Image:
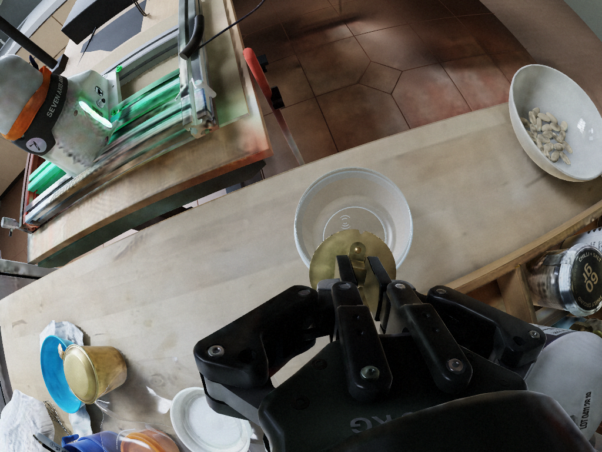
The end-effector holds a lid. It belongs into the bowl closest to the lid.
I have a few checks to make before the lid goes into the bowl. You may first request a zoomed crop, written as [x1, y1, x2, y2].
[160, 140, 470, 450]
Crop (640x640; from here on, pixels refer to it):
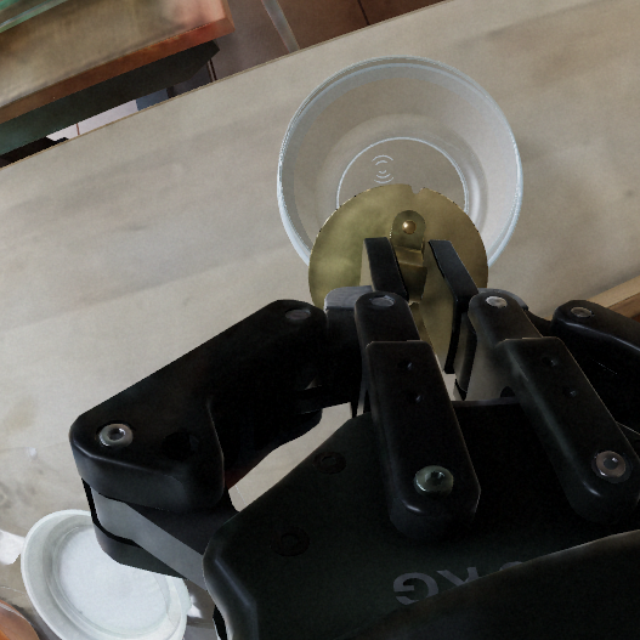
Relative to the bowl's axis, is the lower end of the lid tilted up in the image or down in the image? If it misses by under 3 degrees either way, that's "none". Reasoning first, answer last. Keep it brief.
Lower end at (398, 274)
30 mm back along its center line: (405, 284)
If it were straight, that would be at (396, 269)
The difference has a component of 15.9 px down in the image
At about 3.56 px/mm, that's 15.9 / 3.56 = 4.5 mm
Its tail end leans asin(4.5 / 30) = 9° that way, so its lower end points up in the image
Answer: Up
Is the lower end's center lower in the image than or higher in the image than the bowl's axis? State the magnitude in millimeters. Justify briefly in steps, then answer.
Lower end at (398, 274), bowl at (398, 168)
Gap along the axis ≈ 5.8 mm
Pushed straight in, it lands at (399, 274)
Its miss has a component of 106.5 px down in the image
Scale that way ≈ 2.89 px/mm
Offset = 106.5 / 2.89 = 36.9 mm
Answer: 36.9 mm lower
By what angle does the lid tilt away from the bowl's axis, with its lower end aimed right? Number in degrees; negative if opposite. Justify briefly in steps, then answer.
Lower end at (398, 274)
30 mm back along its center line: (405, 284)
If it were straight, that would be at (396, 269)
The difference has a component of 8.7 px right
At about 3.56 px/mm, that's 8.7 / 3.56 = 2.4 mm
Its tail end leans asin(2.4 / 30) = 5° that way, so its lower end points left
Answer: -5
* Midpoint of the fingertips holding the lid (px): (401, 273)
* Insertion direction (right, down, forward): [0.20, 0.21, 0.96]
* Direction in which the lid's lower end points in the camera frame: [0.11, 0.06, 0.99]
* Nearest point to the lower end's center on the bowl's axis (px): (397, 164)
